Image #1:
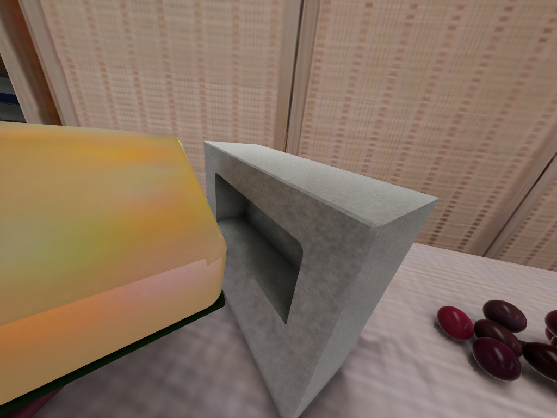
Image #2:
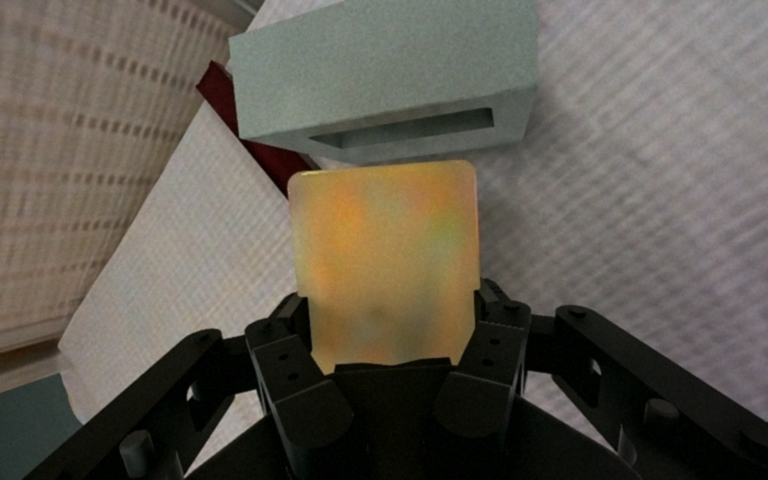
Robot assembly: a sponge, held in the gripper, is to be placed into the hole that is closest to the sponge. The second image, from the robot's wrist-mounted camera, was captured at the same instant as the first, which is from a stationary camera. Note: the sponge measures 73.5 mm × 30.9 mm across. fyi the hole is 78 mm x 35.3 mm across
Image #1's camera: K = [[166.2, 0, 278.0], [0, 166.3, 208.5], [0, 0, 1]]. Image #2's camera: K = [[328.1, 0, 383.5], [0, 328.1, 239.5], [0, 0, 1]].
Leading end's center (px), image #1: (198, 205)
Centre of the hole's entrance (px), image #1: (241, 229)
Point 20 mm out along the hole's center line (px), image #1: (195, 240)
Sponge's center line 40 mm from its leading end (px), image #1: (42, 227)
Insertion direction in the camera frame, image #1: [0.81, -0.16, 0.57]
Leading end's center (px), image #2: (381, 169)
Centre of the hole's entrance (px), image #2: (401, 132)
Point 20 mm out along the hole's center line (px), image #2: (404, 177)
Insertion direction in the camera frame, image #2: [-0.07, -0.99, -0.10]
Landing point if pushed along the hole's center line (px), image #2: (378, 128)
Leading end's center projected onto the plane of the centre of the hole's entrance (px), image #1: (236, 200)

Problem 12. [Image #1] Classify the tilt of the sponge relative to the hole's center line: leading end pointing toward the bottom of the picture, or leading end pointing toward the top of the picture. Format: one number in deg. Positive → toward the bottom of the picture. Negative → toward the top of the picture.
0

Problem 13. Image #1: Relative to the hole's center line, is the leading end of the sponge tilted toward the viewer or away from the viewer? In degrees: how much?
Toward, 1°

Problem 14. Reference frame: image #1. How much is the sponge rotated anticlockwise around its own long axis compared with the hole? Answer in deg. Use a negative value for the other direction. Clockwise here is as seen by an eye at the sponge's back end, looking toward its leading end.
-16
